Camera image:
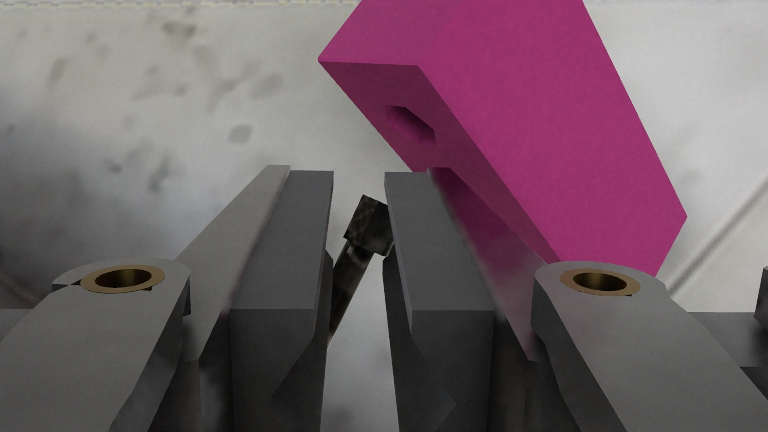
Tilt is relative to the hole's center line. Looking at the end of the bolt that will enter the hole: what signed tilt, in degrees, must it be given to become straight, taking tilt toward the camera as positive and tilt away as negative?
-14°

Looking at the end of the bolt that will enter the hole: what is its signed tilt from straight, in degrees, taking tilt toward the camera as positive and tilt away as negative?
14°

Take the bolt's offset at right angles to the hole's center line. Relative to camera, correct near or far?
Far

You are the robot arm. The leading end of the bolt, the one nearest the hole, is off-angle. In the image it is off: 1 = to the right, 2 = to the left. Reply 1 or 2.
2

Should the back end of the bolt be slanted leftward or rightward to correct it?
It should be slanted leftward.

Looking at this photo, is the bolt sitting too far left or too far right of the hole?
It's sitting too far right.
